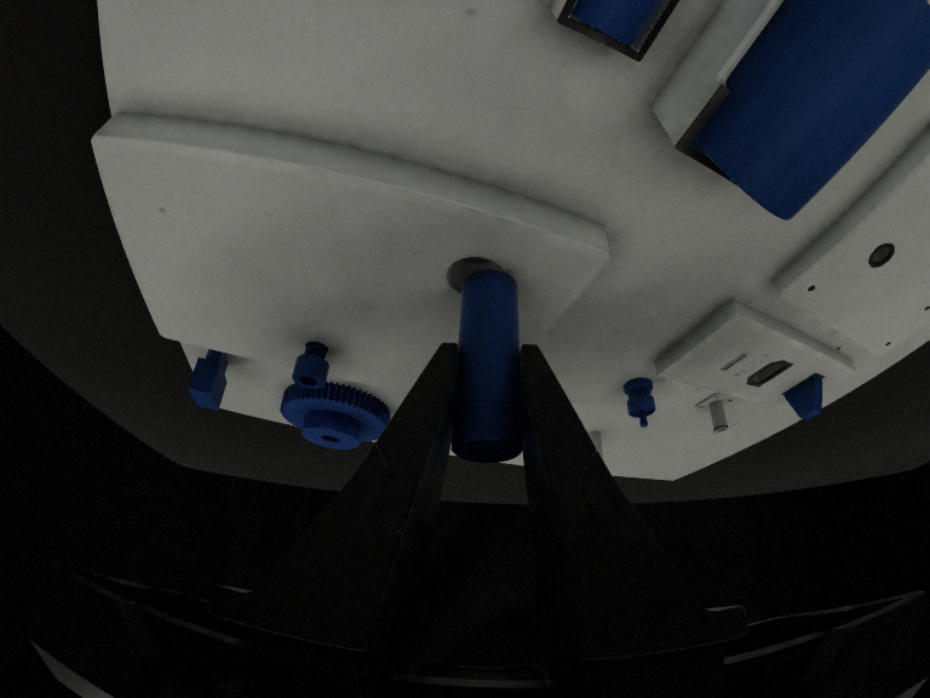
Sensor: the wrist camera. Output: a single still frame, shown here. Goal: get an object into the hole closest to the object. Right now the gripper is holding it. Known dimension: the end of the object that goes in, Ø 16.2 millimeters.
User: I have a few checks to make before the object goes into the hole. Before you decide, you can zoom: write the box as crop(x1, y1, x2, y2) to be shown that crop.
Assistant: crop(350, 240, 620, 510)
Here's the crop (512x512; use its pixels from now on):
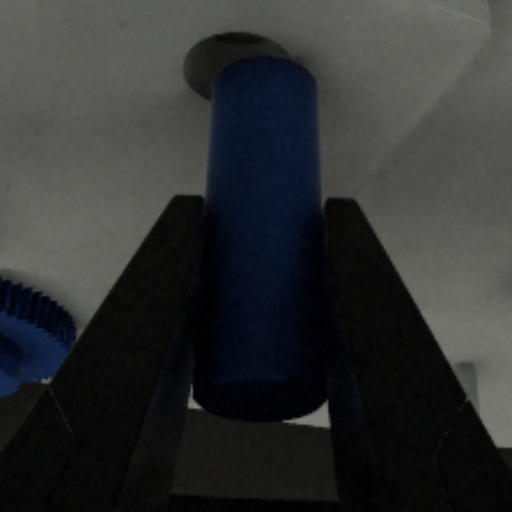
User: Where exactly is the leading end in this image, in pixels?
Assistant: (265, 89)
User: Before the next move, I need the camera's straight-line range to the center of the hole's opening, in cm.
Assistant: 12.6 cm
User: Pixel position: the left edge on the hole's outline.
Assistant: (182, 70)
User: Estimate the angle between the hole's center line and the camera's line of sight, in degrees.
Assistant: 48°
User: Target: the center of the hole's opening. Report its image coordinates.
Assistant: (238, 71)
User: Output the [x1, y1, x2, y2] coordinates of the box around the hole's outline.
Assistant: [183, 33, 293, 106]
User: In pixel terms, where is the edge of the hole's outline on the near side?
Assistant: (238, 32)
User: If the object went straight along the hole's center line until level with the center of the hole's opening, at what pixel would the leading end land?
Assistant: (265, 81)
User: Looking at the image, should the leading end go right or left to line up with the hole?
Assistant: Left
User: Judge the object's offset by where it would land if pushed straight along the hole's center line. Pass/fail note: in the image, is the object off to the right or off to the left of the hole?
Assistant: Off to the right
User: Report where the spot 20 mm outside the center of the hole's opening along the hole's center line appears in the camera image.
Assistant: (233, 180)
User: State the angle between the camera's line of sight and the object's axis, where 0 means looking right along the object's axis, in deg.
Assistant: 48°
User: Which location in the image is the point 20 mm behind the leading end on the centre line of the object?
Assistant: (263, 198)
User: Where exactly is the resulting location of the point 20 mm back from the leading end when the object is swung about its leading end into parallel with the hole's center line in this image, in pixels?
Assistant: (262, 200)
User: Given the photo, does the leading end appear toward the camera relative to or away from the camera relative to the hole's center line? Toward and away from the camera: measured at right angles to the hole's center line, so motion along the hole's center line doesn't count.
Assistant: Away
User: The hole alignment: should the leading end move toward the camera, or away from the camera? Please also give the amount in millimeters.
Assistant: Toward, 2.1 mm
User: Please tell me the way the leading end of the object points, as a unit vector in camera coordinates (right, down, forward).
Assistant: [0.04, -0.83, 0.55]
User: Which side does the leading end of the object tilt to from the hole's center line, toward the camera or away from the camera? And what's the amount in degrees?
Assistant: Away, 1°
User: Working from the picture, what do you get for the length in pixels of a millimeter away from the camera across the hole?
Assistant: 4.4
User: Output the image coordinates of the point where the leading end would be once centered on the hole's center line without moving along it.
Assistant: (238, 80)
